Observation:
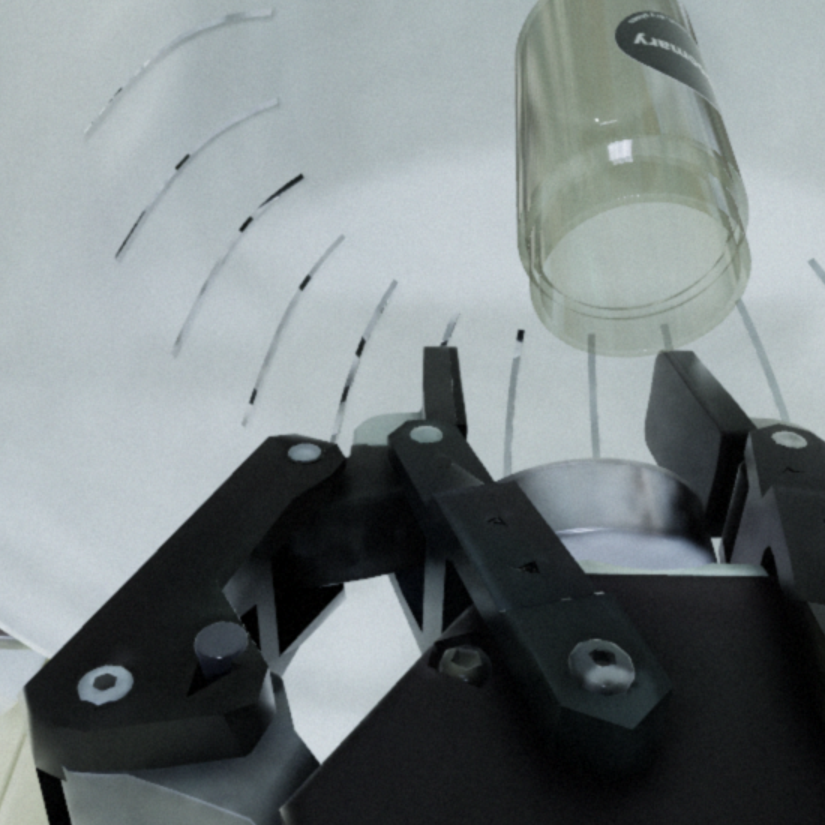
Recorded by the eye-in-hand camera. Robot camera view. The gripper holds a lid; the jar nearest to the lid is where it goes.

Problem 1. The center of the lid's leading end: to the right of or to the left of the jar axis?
left

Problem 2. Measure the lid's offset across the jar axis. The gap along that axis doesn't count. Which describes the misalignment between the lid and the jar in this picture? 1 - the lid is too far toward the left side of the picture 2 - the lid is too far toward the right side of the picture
1

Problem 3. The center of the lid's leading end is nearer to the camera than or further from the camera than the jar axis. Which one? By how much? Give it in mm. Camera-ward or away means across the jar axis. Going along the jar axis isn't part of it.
26.3 mm further

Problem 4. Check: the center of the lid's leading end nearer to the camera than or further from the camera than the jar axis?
further

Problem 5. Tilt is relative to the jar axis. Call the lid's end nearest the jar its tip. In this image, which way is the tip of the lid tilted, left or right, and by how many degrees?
Left, 5 degrees

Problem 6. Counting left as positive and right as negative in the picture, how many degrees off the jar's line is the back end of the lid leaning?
-5°

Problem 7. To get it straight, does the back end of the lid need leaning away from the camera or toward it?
Toward the camera
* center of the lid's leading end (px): (575, 526)
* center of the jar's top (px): (637, 284)
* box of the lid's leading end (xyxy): [453, 455, 703, 581]
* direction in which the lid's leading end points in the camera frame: [0.00, -0.78, 0.62]
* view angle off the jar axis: 42 degrees
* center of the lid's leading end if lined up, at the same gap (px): (660, 428)
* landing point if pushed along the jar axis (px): (567, 389)
